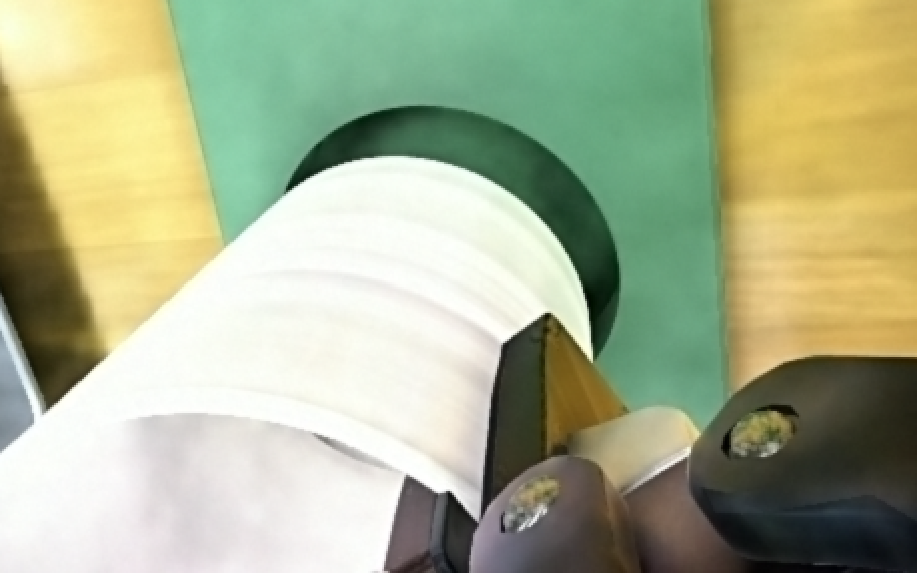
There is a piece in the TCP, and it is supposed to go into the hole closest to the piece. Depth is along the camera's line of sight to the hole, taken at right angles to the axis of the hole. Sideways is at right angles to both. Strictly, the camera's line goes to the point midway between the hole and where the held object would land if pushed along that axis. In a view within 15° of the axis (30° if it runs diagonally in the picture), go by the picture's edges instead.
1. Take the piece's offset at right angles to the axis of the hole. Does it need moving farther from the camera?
No.

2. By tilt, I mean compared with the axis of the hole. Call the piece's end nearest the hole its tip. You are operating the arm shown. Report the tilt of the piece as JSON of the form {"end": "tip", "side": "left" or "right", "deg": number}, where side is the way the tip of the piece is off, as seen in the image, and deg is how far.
{"end": "tip", "side": "left", "deg": 2}

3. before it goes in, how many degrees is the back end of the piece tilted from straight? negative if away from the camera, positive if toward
+7°

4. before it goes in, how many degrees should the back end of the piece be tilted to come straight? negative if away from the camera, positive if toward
-7°

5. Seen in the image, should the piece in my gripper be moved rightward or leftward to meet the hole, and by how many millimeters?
Rightward, 1.0 mm

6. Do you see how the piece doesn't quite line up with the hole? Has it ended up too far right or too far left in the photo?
It's ended up too far left.
